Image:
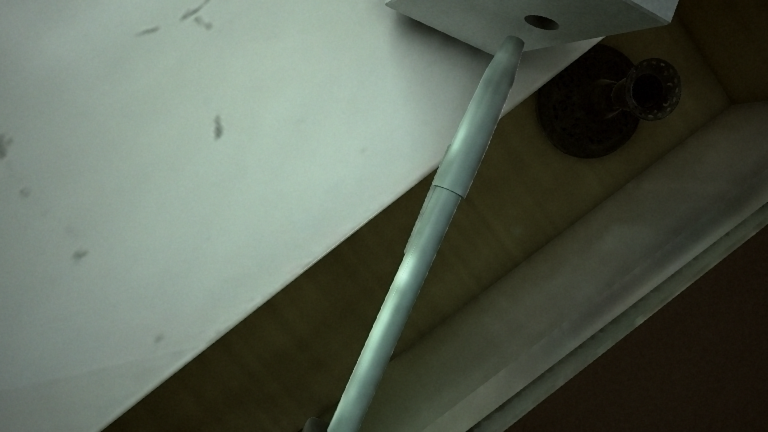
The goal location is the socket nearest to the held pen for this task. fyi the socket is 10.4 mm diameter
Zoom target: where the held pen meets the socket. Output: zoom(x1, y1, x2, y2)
zoom(440, 0, 620, 180)
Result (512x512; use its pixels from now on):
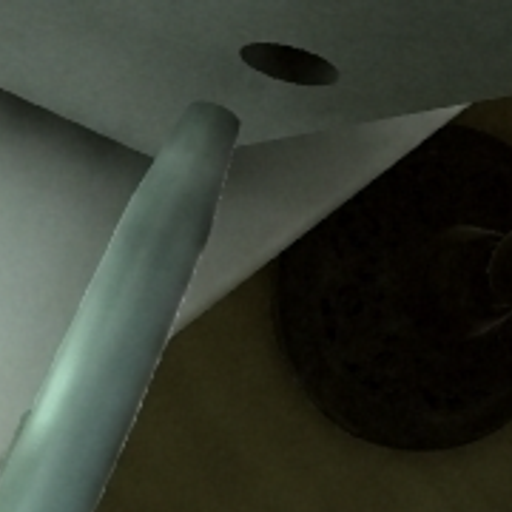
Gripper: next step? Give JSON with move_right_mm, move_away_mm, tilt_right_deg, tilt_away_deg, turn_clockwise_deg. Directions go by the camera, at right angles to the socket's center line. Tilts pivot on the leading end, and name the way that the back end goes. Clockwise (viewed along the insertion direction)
{"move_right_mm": 5.6, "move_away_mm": -6.9, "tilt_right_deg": 5, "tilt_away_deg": 9, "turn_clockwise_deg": 0}
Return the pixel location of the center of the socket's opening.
(289, 64)
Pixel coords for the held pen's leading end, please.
(213, 116)
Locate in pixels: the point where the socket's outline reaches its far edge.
(282, 81)
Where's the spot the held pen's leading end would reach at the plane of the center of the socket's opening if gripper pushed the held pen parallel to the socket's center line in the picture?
(229, 71)
